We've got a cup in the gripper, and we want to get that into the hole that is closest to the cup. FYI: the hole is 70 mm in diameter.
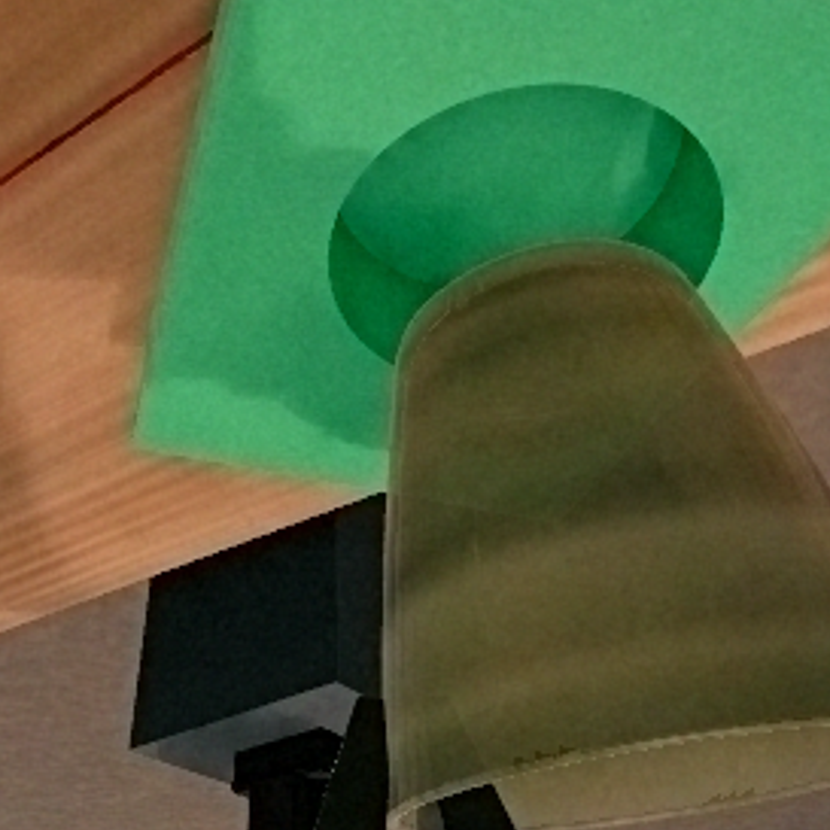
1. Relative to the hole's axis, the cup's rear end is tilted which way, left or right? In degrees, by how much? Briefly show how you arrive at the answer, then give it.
Leading end at [539, 334]
50 mm back along its center line: [605, 585]
If it were straight, that would be at [581, 569]
The difference has a component of 20.8 px right
At about 6.56 px/mm, that's 20.8 / 6.56 = 3.2 mm
Its rear end leans asin(3.2 / 50) = 4° that way, so its leading end points left
So: right, 4°
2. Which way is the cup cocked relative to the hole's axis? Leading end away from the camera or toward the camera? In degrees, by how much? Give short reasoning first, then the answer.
If it were straight, the cup would be seen about 47° from end-on
It's seen about 56° from end-on
Its rear end leans 56 - 47 = 9° away from the camera, so its leading end points toward the camera
So: toward, 9°
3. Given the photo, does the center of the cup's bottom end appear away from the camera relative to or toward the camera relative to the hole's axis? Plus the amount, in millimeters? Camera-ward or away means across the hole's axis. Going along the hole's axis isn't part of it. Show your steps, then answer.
Leading end at [539, 334], hole at [520, 262]
Gap along the axis ≈ 8.1 mm
Pushed straight in, it lands at [533, 303]
Its miss has a component of 43.3 px away from the camera
Scale that way ≈ 3.92 px/mm
Offset = 43.3 / 3.92 = 11.0 mm
So: away, 11.0 mm
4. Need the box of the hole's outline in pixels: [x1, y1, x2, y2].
[327, 83, 723, 389]
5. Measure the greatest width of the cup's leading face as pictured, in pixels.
297 px
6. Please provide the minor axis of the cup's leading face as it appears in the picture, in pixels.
163 px
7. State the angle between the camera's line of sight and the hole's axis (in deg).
43°
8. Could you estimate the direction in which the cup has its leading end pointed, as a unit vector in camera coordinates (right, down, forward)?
[-0.11, -0.88, 0.46]
